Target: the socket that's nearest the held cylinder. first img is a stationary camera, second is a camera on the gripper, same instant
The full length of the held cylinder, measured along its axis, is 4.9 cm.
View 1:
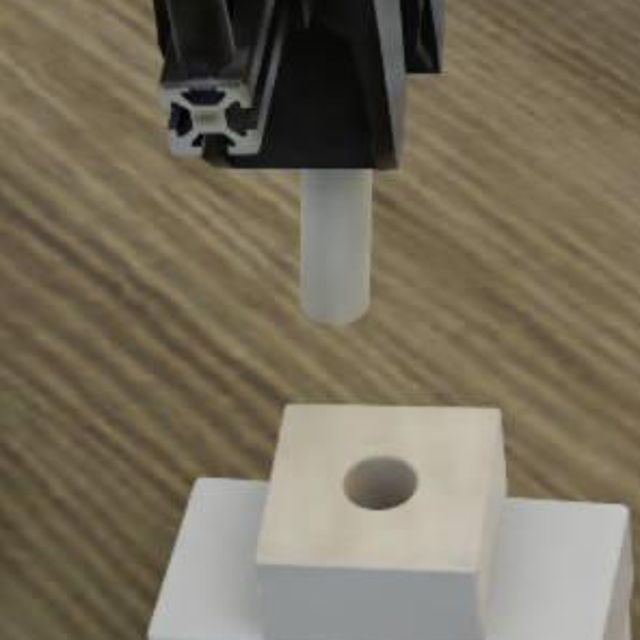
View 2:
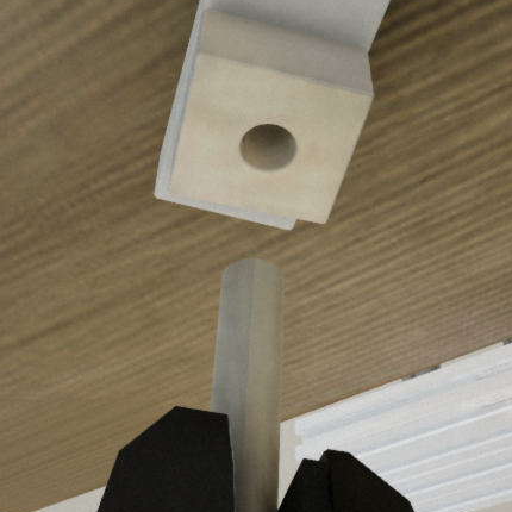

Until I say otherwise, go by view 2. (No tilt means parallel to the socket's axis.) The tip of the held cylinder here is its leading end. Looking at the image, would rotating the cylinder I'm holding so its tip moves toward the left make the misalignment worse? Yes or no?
No

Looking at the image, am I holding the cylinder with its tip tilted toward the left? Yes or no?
No

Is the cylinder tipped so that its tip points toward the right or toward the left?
Its tip points toward the right.

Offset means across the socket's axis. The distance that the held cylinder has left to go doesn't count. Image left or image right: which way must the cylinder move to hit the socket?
Image right

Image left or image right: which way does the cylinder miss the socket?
Image left

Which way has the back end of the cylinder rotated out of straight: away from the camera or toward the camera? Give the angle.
Away from the camera, 5°

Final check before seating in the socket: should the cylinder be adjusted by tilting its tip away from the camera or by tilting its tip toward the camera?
It should be adjusted by tilting its tip 5° away from the camera.

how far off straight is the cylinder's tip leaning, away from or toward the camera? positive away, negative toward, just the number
-5°

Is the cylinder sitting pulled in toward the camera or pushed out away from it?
Pulled in toward the camera, 3.5 mm.
